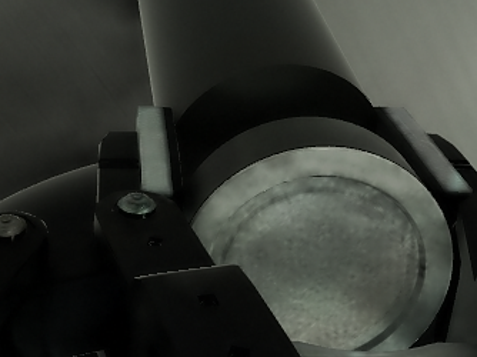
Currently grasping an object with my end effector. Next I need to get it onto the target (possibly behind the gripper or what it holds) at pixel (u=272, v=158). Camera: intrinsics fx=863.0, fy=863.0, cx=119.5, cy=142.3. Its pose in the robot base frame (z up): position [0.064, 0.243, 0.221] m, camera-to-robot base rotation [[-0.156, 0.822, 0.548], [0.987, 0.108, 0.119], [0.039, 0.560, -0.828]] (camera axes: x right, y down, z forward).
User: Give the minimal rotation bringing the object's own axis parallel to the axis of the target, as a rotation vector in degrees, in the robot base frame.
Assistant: [-5, 12, 0]
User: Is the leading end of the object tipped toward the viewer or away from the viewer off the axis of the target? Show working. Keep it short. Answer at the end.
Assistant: If it were straight, the object would be seen about 42° from end-on
It's seen about 30° from end-on
Its back end leans 42 - 30 = 12° toward the viewer, so its leading end points away from the viewer
=> away
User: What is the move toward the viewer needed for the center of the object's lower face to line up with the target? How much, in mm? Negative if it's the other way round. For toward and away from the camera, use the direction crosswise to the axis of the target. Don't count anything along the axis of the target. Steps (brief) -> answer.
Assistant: Leading end at (297, 234), target at (272, 158)
Gap along the axis ≈ 24.3 mm
Pushed straight on, it lands at (270, 149)
Its miss has a component of 9.2 px toward the viewer
Scale that way ≈ 4.32 px/mm
Offset = 9.2 / 4.32 = 2.1 mm
=> -2.1
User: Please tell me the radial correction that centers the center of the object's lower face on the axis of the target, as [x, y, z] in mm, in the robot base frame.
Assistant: [2.0, 0.8, 0.0]
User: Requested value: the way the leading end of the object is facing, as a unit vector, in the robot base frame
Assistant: [0.20, 0.08, -0.98]
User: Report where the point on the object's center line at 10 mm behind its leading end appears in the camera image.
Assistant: (309, 265)
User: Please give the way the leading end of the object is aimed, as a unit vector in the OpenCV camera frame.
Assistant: [0.01, -0.37, 0.93]
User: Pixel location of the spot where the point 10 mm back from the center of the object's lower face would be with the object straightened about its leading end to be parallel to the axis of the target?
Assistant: (311, 277)
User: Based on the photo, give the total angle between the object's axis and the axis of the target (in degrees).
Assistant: 13°
